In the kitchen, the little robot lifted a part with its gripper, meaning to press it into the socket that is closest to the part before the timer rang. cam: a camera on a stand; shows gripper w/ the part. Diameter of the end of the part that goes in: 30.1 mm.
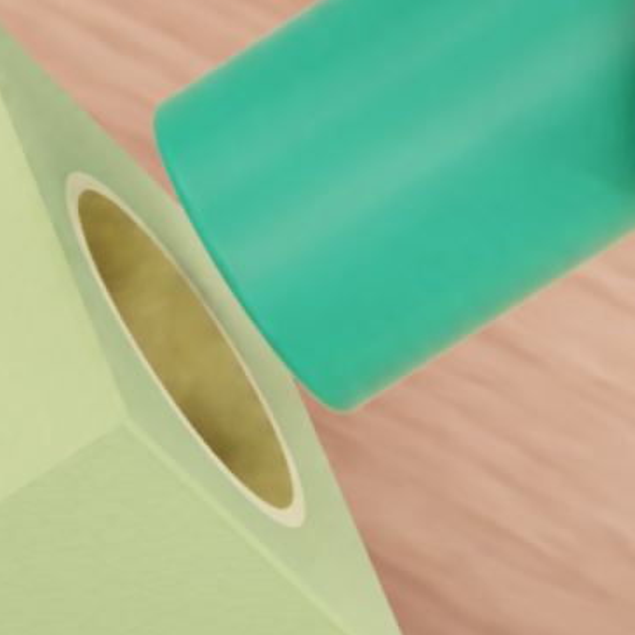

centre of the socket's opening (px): (186, 349)
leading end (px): (247, 262)
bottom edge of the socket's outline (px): (289, 508)
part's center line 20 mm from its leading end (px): (453, 134)
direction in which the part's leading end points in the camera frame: [-0.85, 0.52, 0.12]
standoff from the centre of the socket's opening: 7.7 mm
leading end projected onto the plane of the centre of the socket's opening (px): (169, 313)
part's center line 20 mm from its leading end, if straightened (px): (450, 132)
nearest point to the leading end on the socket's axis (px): (265, 298)
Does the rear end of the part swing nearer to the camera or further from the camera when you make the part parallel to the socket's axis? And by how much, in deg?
1.3 deg nearer
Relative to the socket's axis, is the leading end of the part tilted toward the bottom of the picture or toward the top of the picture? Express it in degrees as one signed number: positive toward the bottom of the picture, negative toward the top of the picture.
-0.9
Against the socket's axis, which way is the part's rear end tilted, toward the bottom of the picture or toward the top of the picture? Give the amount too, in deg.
0.9 deg down
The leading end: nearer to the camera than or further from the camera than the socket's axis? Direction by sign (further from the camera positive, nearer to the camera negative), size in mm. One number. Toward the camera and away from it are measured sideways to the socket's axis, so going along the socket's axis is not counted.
+2.0
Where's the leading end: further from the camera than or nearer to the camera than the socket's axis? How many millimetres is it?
2.0 mm further
